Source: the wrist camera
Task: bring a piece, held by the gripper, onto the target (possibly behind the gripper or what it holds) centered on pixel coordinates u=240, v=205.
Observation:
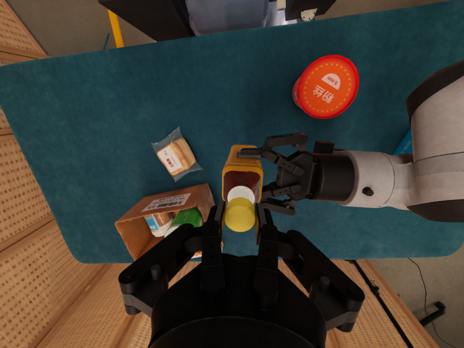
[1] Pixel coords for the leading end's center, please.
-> (240, 210)
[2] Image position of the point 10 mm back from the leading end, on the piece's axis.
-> (239, 215)
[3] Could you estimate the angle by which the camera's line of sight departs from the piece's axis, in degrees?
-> 31.6
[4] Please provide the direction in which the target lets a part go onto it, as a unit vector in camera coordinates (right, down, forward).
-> [0.07, -0.35, 0.93]
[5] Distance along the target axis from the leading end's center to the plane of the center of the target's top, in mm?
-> 13.2 mm
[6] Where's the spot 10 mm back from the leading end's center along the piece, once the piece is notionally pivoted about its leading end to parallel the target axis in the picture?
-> (239, 215)
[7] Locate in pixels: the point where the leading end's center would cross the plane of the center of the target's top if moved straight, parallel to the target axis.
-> (240, 204)
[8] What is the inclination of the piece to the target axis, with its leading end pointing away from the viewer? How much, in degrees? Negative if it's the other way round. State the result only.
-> -0.2
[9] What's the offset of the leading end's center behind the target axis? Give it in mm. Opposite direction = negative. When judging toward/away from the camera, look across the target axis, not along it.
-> -2.0
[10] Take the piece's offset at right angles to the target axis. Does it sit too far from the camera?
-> No.
